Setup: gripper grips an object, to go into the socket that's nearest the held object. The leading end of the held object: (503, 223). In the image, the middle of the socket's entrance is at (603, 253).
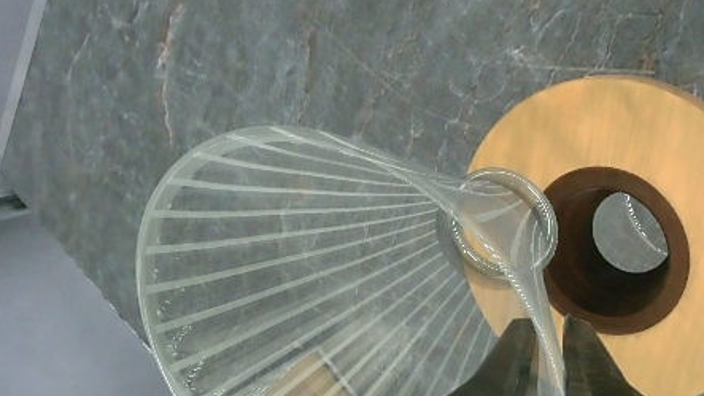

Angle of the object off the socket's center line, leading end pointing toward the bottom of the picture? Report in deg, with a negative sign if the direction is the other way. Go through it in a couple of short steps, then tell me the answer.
Leading end at (503, 223)
50 mm back along its center line: (411, 305)
If it were straight, that would be at (393, 280)
The difference has a component of 22.5 px toward the bottom of the picture
At about 4.16 px/mm, that's 22.5 / 4.16 = 5.4 mm
Its tail end leans asin(5.4 / 50) = 6° that way, so its leading end points toward the top of the picture
Answer: -6
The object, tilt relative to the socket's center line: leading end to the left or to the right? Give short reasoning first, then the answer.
Leading end at (503, 223)
50 mm back along its center line: (411, 305)
If it were straight, that would be at (393, 280)
The difference has a component of 15.2 px to the right
At about 3.72 px/mm, that's 15.2 / 3.72 = 4.1 mm
Its tail end leans asin(4.1 / 50) = 5° that way, so its leading end points to the left
Answer: Left
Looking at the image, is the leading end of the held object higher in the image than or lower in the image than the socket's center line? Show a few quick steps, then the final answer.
Leading end at (503, 223), socket at (603, 253)
Gap along the axis ≈ 56.2 mm
Pushed straight in, it lands at (583, 182)
Its miss has a component of 68.6 px toward the top of the picture
Scale that way ≈ 2.78 px/mm
Offset = 68.6 / 2.78 = 24.7 mm
Answer: Higher
